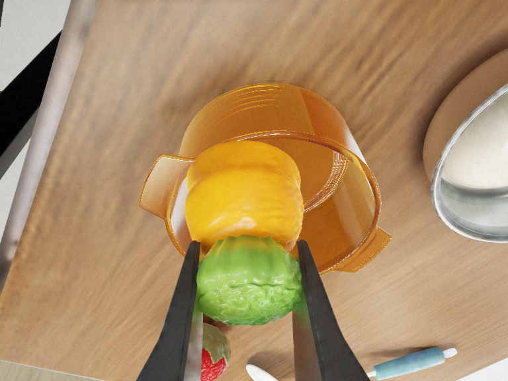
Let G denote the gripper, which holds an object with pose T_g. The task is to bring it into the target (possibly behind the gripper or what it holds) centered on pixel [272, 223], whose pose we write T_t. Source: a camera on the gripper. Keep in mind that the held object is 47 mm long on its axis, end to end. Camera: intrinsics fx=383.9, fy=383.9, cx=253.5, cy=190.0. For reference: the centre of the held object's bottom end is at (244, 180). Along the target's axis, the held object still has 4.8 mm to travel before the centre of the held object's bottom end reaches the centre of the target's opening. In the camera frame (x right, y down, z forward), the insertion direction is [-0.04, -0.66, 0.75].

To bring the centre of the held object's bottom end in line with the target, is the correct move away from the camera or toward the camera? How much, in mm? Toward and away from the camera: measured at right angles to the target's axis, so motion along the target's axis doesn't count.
away, 27.0 mm
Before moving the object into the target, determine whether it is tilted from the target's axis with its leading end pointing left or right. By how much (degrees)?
right, 1°
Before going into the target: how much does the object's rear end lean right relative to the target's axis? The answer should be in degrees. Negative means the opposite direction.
-1
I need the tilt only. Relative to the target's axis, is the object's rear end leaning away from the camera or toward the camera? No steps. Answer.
away
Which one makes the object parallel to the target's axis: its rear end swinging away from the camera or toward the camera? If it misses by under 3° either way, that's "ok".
toward
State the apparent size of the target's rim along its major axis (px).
205 px
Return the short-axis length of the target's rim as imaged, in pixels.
142 px
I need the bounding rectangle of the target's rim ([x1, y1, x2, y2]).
[170, 140, 374, 283]
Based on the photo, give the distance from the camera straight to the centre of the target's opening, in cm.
15.1 cm
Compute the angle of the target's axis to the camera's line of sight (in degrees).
47°
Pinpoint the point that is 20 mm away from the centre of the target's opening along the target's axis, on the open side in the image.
(276, 265)
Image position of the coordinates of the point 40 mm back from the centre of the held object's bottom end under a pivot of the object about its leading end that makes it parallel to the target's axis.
(246, 280)
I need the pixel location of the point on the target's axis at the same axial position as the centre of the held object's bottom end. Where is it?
(273, 233)
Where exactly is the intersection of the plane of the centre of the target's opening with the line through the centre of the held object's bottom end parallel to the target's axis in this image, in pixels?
(243, 171)
